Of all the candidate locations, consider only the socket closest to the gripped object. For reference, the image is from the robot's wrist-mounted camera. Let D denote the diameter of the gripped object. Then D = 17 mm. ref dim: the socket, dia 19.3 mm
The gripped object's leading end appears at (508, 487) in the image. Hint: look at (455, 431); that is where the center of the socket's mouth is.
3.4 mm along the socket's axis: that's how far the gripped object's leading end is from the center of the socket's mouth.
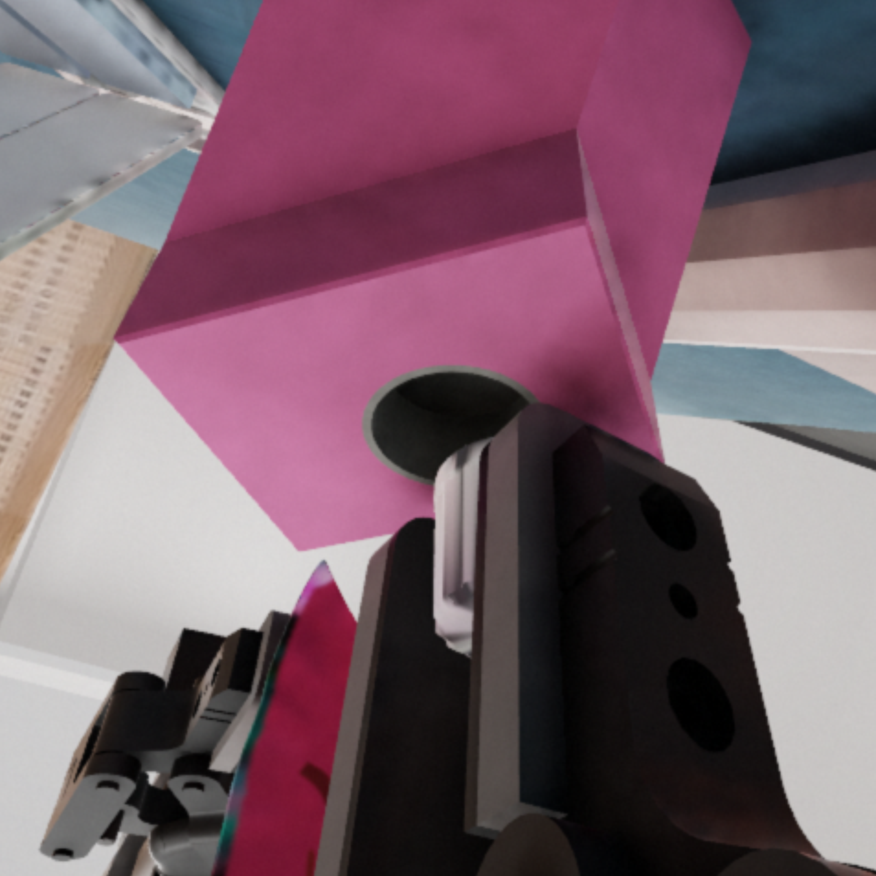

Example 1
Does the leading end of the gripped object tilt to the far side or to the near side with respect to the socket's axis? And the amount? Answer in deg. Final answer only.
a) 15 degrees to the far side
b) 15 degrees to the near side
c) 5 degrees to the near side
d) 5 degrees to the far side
d
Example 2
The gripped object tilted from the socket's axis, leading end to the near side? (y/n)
no
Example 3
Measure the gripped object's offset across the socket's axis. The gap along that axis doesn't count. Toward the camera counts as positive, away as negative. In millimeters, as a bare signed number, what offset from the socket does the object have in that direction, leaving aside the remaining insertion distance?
-6
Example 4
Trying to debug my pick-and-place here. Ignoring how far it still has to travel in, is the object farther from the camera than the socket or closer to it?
Farther
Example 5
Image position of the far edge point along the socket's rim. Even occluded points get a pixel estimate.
(455, 483)
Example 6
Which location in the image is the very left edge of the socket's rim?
(371, 428)
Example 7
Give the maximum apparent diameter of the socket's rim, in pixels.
168 px
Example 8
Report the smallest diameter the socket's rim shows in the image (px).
111 px
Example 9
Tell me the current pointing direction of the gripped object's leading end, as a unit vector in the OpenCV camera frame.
[-0.03, -0.59, 0.81]
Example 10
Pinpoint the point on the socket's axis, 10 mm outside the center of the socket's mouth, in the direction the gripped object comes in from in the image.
(451, 503)
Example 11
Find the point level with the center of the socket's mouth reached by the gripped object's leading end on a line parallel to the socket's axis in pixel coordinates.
(508, 464)
